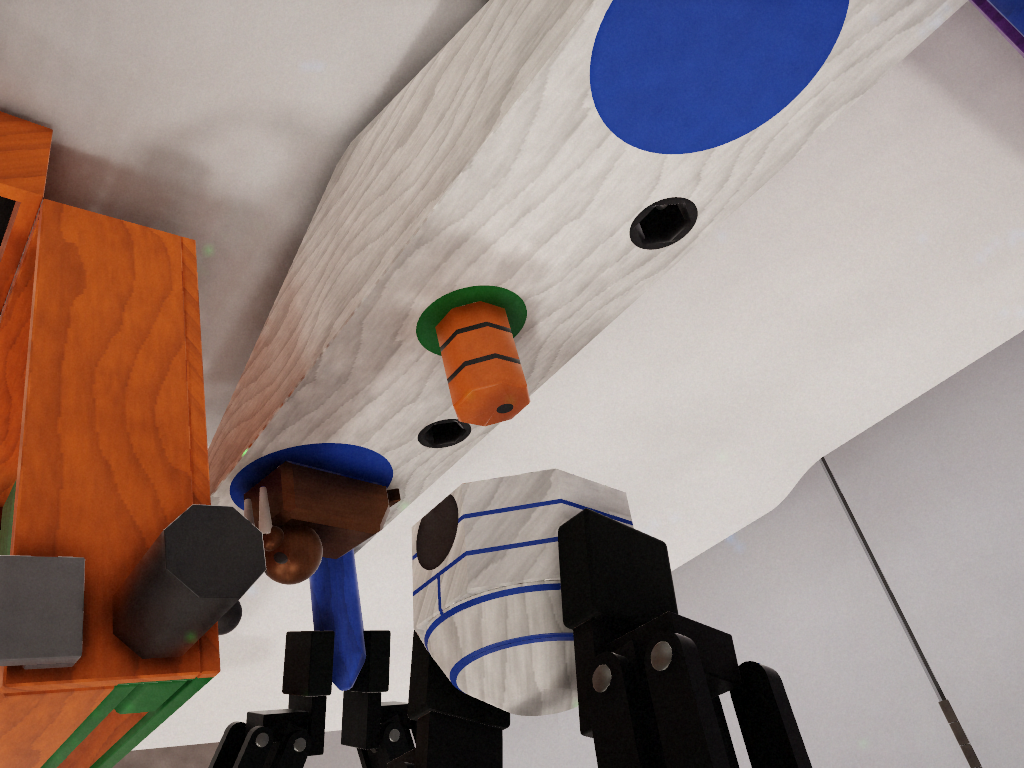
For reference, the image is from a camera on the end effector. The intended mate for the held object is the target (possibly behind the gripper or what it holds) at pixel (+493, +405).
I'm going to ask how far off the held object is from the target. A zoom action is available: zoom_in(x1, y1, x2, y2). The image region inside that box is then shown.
zoom_in(320, 240, 780, 700)
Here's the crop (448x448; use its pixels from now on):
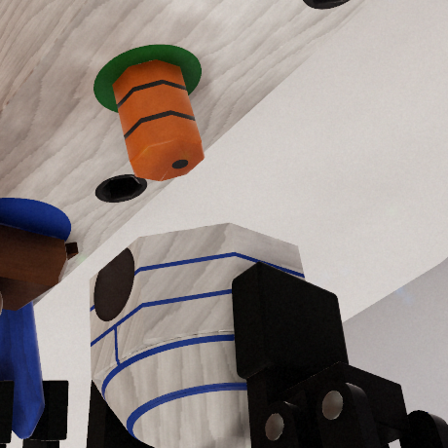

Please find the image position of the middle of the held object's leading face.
[198, 282]

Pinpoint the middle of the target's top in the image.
[169, 161]

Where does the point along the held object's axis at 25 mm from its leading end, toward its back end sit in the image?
[214, 414]

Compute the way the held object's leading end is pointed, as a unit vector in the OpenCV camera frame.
[-0.10, -0.77, 0.63]

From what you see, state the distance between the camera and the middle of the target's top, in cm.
15.6 cm

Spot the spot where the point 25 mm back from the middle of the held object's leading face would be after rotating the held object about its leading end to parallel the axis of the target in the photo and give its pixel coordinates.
[232, 416]

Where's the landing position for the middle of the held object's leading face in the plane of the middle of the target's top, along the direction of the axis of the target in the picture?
[169, 167]

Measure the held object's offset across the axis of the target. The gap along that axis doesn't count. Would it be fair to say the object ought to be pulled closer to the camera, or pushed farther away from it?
pulled

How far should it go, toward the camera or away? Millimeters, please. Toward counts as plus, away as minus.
+2.2 mm

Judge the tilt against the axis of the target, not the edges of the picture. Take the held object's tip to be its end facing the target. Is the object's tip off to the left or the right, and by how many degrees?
The right, 7°

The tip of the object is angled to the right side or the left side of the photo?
It is angled to the right side.

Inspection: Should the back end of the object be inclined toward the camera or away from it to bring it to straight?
The back end should be inclined 7° away from the camera.

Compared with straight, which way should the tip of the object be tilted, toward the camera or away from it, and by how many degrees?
Toward the camera, 7°

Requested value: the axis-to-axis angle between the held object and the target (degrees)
9 degrees
